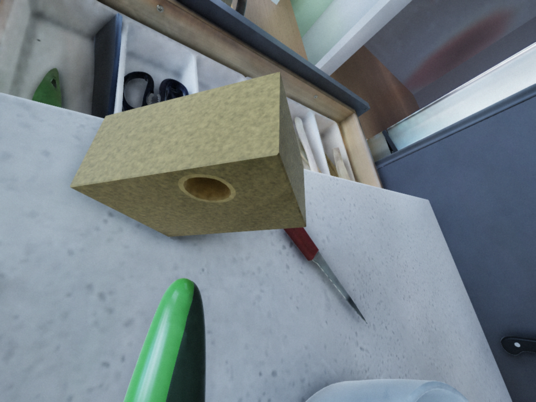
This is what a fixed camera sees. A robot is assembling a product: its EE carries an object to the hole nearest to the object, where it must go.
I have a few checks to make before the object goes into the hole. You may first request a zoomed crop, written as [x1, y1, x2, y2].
[50, 72, 380, 402]
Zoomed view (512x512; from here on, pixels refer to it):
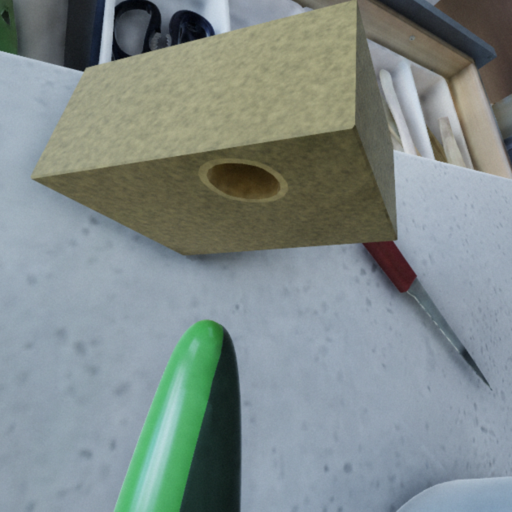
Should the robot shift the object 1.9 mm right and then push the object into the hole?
Yes. It's already straight, so go ahead.
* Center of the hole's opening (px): (244, 182)
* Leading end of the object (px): (209, 319)
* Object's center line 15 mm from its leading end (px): (194, 414)
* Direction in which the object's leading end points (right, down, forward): [0.01, -0.90, 0.44]
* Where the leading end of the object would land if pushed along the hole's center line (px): (235, 181)
